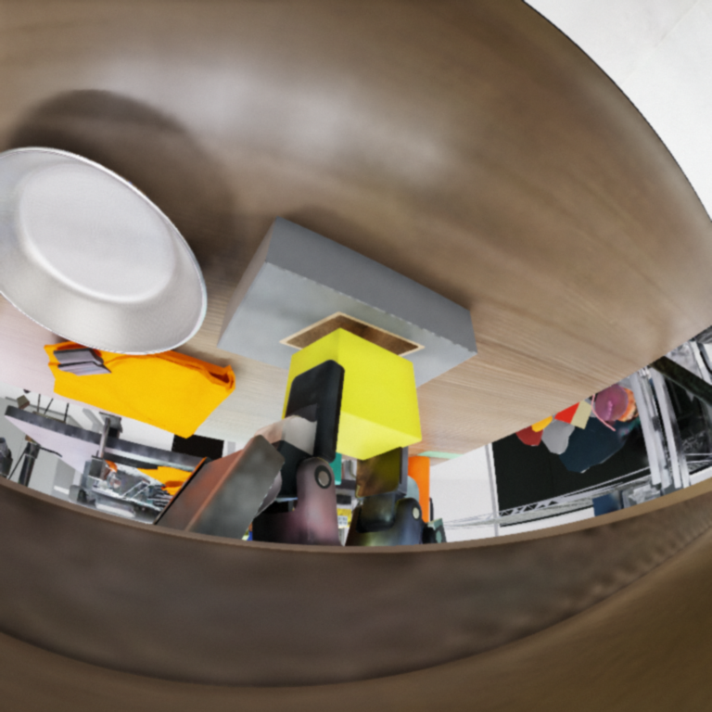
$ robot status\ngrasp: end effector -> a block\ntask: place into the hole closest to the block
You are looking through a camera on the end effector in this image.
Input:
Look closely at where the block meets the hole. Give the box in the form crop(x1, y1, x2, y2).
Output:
crop(190, 240, 450, 500)
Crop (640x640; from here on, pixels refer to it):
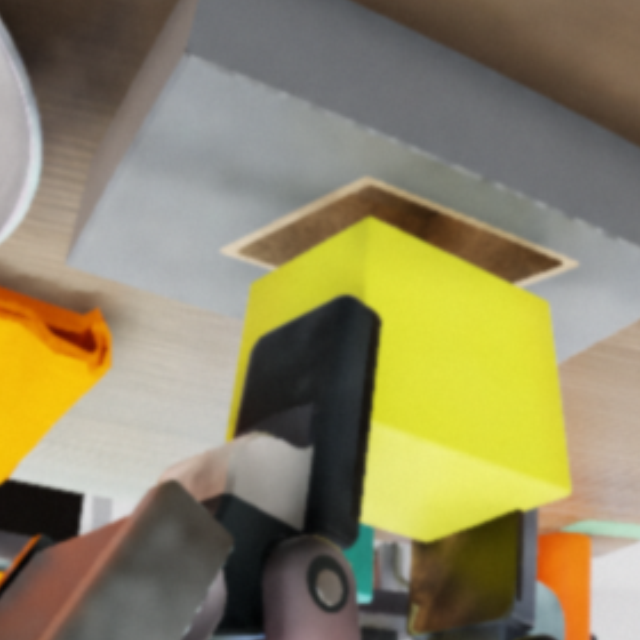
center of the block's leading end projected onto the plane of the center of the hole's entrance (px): [401, 250]

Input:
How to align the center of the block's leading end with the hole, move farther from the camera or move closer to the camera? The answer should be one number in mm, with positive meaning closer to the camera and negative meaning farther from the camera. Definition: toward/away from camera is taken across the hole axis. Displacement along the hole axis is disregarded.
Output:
-2.4
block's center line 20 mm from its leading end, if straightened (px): [398, 395]

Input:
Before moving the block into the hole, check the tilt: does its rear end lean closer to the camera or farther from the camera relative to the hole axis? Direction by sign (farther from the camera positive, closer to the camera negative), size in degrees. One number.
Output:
-12
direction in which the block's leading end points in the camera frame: [0.01, -0.73, 0.68]
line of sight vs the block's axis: 48°
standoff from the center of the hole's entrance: 9.0 mm
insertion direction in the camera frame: [0.01, -0.86, 0.51]
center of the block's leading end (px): [401, 292]
